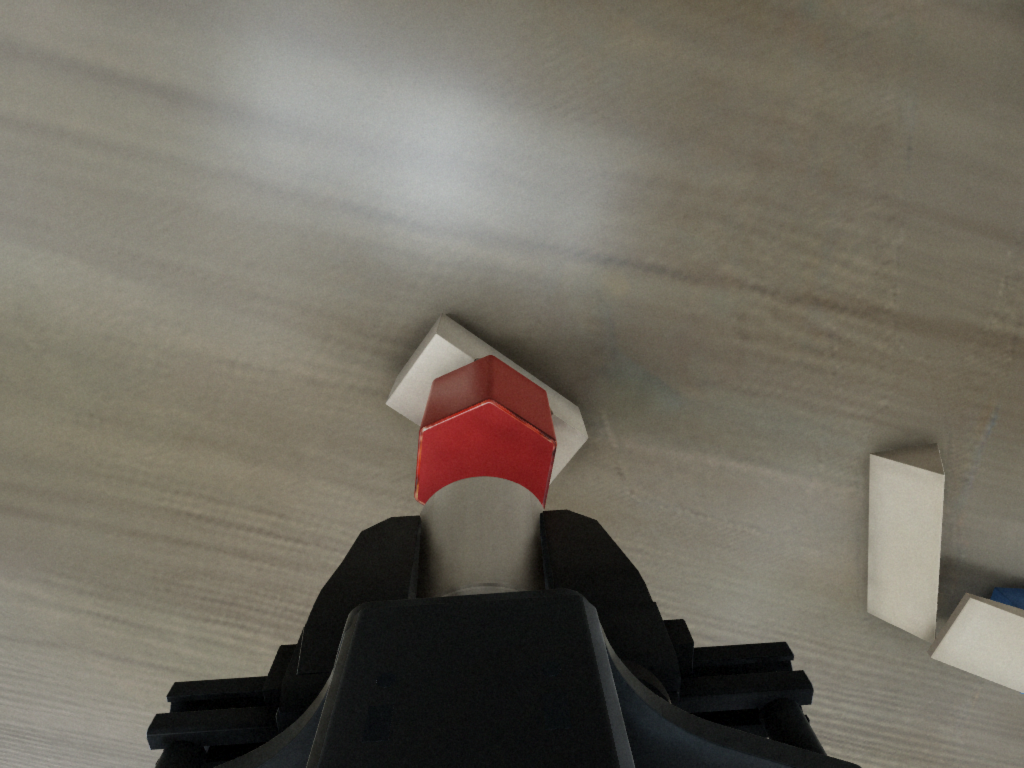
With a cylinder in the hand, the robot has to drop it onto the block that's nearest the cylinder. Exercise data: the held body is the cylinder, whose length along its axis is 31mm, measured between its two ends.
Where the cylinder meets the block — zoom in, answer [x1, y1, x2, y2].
[370, 280, 710, 620]
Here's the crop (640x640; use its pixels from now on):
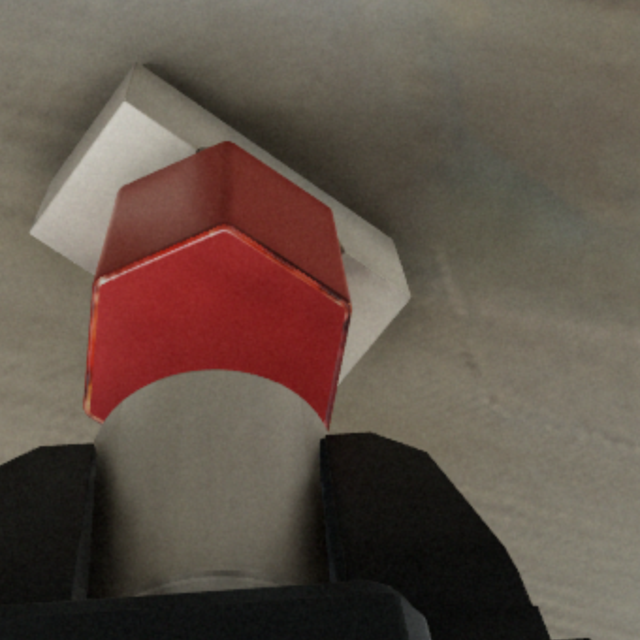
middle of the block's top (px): (216, 361)
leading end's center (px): (212, 460)
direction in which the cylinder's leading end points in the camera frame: [-0.05, -0.52, 0.85]
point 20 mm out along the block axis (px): (214, 431)
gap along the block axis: 31.9 mm
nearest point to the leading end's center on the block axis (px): (212, 481)
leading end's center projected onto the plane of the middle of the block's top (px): (216, 343)
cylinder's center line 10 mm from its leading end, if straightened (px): (211, 507)
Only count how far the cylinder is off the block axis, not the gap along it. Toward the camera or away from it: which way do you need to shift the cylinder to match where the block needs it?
Away
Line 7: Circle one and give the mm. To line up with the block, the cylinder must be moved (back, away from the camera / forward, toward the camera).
Back, away from the camera, 2.9 mm
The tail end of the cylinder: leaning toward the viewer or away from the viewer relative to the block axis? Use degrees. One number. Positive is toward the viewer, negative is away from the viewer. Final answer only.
-12
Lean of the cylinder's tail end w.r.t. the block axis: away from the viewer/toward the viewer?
away
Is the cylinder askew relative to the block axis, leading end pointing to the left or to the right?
left
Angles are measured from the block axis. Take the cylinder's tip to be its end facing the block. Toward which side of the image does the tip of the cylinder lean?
Left
